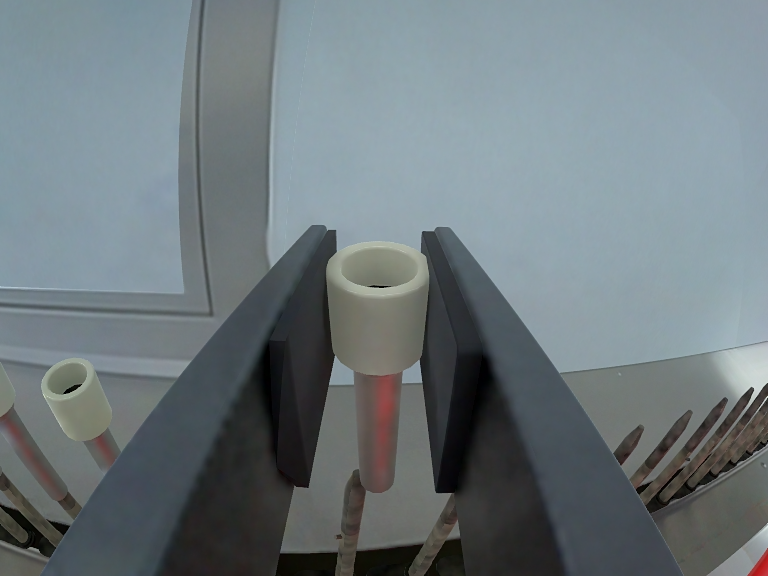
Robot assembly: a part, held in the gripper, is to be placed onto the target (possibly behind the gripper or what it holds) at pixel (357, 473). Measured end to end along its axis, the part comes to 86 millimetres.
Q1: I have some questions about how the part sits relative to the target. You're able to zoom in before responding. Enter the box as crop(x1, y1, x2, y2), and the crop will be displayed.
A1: crop(290, 430, 430, 570)
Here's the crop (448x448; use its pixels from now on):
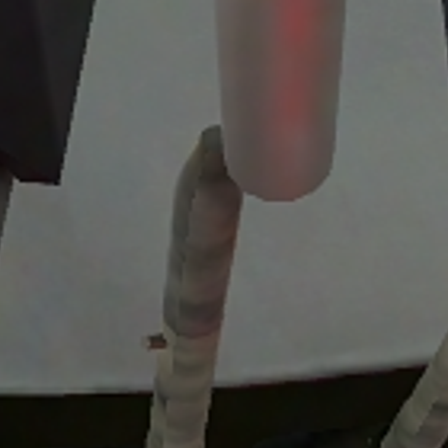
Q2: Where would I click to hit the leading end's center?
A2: [279, 154]
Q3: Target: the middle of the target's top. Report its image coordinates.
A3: [216, 138]
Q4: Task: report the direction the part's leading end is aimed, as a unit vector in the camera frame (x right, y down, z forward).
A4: [-0.02, 0.83, 0.56]
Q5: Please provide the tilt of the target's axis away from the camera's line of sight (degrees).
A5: 33.1
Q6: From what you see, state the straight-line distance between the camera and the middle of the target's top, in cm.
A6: 15.6 cm
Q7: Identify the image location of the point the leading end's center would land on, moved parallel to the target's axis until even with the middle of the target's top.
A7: [268, 205]
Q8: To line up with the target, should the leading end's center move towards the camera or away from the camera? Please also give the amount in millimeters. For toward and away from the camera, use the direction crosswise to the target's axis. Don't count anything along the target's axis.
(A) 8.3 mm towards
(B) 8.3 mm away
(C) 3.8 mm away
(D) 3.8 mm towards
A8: B
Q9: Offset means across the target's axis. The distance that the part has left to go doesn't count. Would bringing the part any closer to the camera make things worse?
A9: Yes
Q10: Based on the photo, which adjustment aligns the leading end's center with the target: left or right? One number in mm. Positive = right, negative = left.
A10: -7.4
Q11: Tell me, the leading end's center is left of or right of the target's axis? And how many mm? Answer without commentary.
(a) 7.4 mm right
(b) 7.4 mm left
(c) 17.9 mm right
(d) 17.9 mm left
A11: a
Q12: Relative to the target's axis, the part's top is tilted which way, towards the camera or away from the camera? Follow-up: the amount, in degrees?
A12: 5.1° towards
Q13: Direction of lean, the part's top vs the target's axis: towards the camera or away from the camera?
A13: towards
